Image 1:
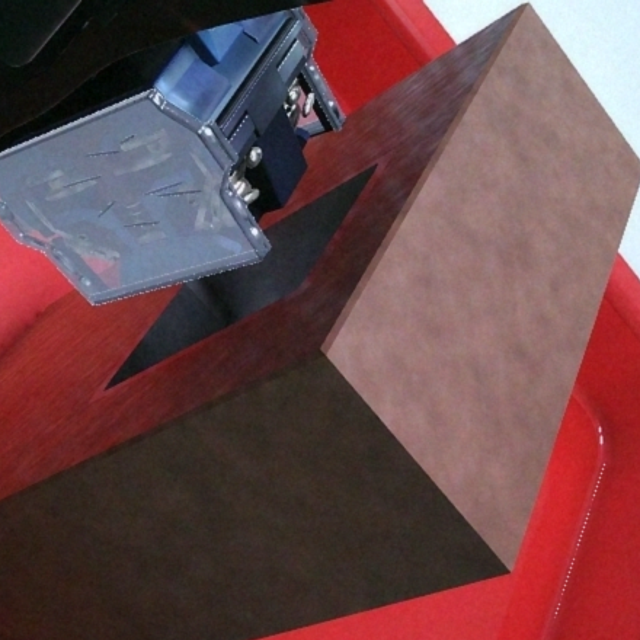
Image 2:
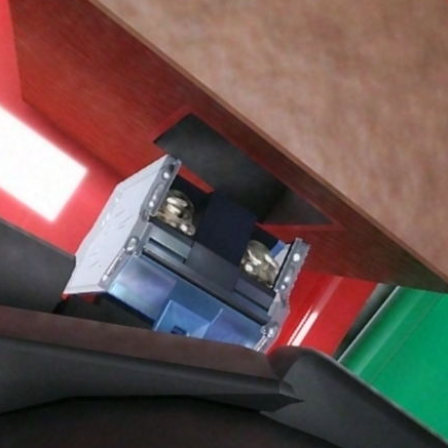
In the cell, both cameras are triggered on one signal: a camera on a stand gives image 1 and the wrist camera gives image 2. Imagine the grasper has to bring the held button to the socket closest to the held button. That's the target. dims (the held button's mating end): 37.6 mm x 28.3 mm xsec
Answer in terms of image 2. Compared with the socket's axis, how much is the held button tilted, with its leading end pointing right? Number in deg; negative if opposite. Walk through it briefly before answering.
Leading end at [206, 212]
20 mm back along its center line: [154, 310]
If it were straight, that would be at [140, 303]
The difference has a component of 15.4 px right
At about 5.72 px/mm, that's 15.4 / 5.72 = 2.7 mm
Its back end leans asin(2.7 / 20) = 8° that way, so its leading end points left
So: -8
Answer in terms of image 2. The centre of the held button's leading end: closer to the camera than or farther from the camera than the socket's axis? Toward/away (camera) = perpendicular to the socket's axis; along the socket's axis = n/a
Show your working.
Image 2: leading end at [206, 212], socket at [231, 177]
Image 1: leading end at [219, 213], socket at [238, 278]
Let g be the gap along the axis, d the offset away from image 2's camera, and s the offset to the right in image 2
s ≈ -0.1 mm
In image 2 it looks 7.6 mm out along the axis: 0.98 g + 0.21 d = 7.6
In image 1 it looks 3.6 mm across the axis (right is positive): -0.85 d - 0.53 s = 3.6
Solving: g = 8.6 mm, d = -4.2 mm
So: closer
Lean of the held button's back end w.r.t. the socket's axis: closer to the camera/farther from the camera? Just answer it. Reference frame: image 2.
closer
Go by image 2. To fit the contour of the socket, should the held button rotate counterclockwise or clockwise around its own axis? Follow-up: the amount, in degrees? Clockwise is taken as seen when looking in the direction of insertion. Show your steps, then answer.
Across its leading end, its midline runs from [140, 170] to [268, 251]
Matched to the socket, that would run from [138, 171] to [271, 251]
So it's rolled about 4° clockwise
So: counterclockwise, 4°
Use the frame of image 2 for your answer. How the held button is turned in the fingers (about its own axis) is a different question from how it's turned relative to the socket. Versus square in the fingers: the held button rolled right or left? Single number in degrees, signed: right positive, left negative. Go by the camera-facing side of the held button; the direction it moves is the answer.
7
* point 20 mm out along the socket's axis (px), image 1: [139, 163]
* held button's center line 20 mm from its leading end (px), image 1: [127, 89]
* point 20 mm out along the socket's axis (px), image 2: [168, 265]
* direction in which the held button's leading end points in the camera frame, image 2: [0.46, -0.86, 0.20]
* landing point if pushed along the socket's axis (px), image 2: [234, 173]
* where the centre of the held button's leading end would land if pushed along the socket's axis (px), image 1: [261, 263]
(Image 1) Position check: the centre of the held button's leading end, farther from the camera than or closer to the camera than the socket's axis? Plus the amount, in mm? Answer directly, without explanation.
closer, 2.0 mm
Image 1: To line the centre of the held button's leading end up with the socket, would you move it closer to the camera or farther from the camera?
farther
